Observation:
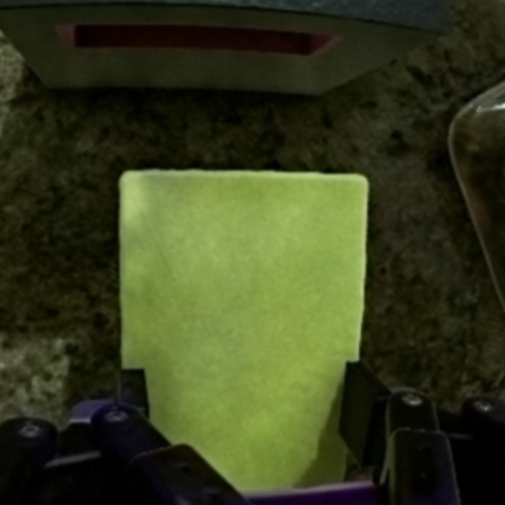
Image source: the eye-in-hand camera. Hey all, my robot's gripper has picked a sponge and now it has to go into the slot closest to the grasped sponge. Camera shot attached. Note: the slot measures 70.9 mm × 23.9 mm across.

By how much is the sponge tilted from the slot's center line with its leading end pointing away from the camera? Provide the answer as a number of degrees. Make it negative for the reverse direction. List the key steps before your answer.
If it were straight, the sponge would be seen about 88° from end-on
It's seen about 88° from end-on
Its back end leans 88 - 88 = 0°
So: 0
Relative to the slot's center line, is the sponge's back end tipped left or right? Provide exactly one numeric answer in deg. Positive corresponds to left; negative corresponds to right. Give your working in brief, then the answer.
Leading end at x=242, y=170
50 mm back along its center line: x=239, y=345
If it were straight, that would be at x=237, y=345
The difference has a component of 2.4 px right
At about 3.42 px/mm, that's 2.4 / 3.42 = 0.7 mm
Its back end leans asin(0.7 / 50) = 1° that way, so its leading end points left
So: -1
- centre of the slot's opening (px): x=199, y=37
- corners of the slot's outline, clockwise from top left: x=65, y=25, x=335, y=36, x=309, y=55, x=74, y=47
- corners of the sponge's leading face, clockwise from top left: x=120, y=169, x=369, y=174, x=340, y=174, x=121, y=171
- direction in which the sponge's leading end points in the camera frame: [-0.01, -0.98, -0.18]
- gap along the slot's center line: 37.2 mm
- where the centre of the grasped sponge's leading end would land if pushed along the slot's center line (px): x=241, y=41
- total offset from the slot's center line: 12.4 mm
